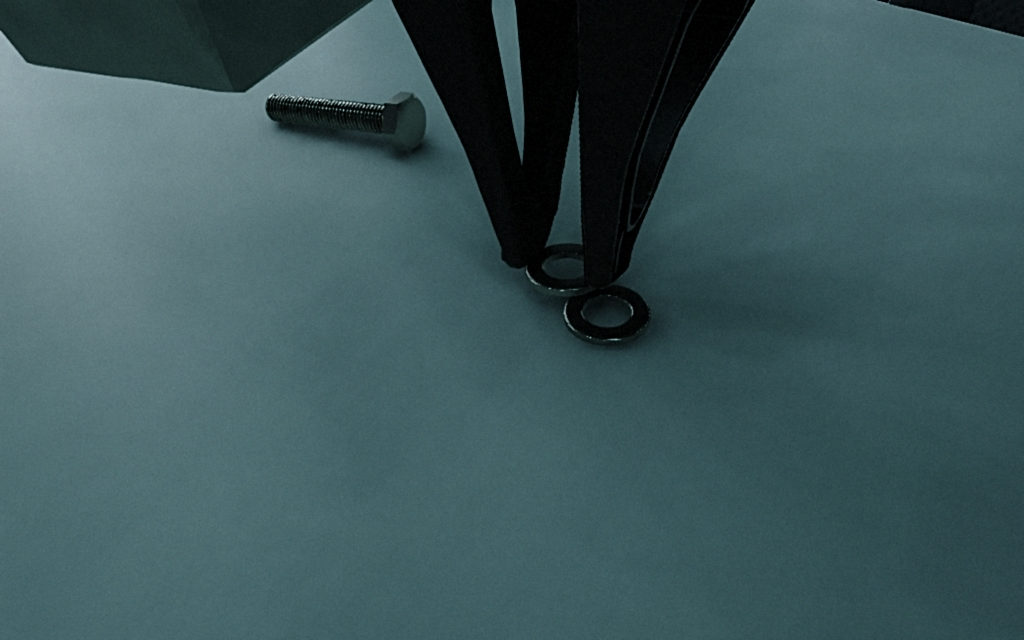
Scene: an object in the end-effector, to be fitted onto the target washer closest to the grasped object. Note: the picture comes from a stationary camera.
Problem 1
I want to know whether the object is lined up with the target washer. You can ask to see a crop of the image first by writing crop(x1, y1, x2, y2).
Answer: crop(420, 170, 720, 470)
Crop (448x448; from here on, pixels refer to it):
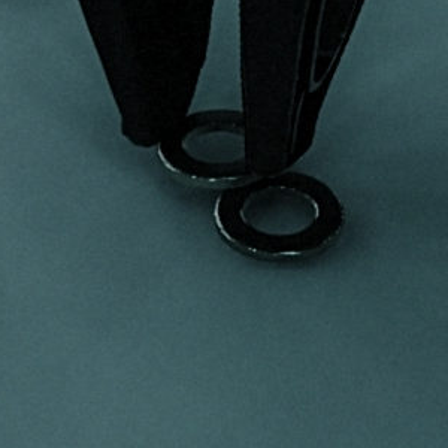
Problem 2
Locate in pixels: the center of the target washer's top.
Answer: (279, 209)
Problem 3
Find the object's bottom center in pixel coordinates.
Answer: (219, 152)
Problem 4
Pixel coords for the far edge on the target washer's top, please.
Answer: (278, 168)
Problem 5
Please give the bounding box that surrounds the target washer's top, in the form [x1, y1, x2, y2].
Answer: [213, 168, 345, 253]
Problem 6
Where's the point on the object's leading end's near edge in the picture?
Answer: (217, 189)
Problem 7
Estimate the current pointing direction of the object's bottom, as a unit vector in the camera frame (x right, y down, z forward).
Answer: [0.07, 0.78, 0.63]
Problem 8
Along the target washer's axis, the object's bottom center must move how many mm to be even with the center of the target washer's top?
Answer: 2.9 mm
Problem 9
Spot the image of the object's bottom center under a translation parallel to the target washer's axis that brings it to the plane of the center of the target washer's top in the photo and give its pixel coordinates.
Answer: (219, 166)
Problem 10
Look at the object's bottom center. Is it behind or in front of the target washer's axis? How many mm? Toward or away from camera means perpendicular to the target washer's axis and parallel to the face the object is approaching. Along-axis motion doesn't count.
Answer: Behind, 10.2 mm
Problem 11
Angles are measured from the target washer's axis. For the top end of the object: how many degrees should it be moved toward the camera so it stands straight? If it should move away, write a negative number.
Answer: +3°
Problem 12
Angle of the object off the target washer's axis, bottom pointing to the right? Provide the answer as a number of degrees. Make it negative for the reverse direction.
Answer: 1
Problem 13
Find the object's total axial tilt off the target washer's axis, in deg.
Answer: 3°
